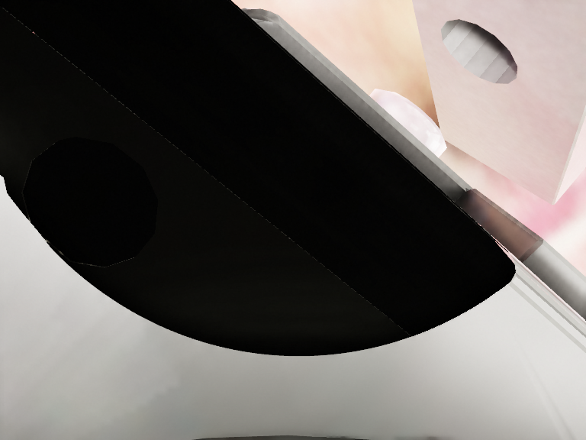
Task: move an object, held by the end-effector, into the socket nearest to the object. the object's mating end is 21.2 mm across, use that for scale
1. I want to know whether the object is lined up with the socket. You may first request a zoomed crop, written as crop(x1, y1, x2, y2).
crop(266, 0, 586, 320)
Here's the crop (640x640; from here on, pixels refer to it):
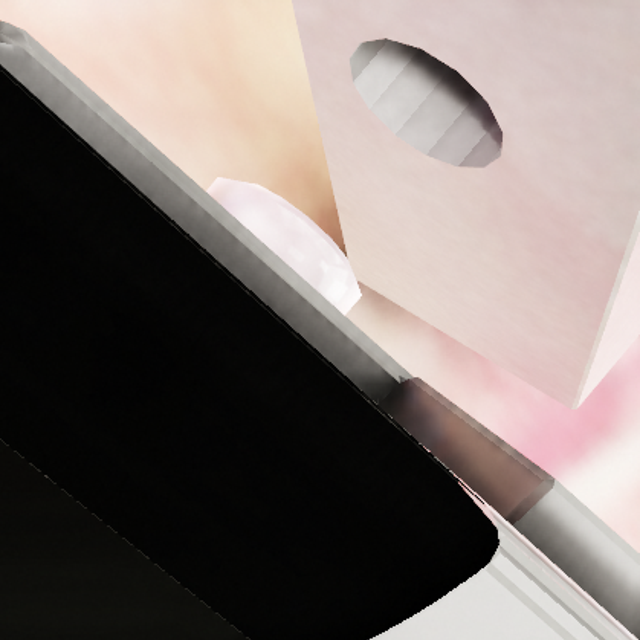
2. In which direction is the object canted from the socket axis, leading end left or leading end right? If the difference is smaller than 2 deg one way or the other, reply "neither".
neither
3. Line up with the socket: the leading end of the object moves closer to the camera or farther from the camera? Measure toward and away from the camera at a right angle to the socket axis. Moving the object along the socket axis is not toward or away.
Farther
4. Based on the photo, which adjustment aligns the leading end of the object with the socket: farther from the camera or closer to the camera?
Farther
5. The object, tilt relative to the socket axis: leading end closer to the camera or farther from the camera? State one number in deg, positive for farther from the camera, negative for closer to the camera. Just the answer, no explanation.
-4
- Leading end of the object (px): (295, 228)
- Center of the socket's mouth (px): (423, 106)
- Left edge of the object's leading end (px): (224, 170)
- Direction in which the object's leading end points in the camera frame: [0.64, -0.76, -0.09]
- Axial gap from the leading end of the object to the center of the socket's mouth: 25.9 mm
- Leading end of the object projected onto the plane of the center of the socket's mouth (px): (443, 51)
